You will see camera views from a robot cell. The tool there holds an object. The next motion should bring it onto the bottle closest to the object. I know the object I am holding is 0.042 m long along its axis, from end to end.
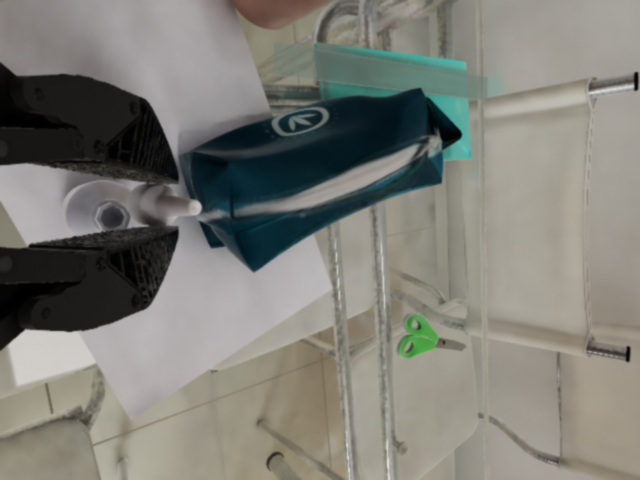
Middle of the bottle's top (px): [114, 218]
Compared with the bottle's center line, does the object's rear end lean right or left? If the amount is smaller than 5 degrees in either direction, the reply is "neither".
Right
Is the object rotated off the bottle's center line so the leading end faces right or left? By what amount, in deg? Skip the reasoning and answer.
Left, 15 degrees
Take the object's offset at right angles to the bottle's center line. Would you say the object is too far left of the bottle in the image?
No
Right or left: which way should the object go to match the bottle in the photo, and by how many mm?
Left, 13 mm
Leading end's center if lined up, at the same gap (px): [118, 220]
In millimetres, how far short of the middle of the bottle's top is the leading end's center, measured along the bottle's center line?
Hard to tell when looking along the axis: about 0 to 22 mm. A side view would settle it.
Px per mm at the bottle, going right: 2.3
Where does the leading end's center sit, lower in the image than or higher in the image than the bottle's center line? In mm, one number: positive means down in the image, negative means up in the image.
-7
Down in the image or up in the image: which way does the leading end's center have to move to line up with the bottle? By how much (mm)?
Down, 7 mm
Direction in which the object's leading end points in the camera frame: [-0.74, -0.09, 0.66]
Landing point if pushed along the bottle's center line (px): [141, 203]
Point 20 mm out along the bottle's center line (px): [119, 220]
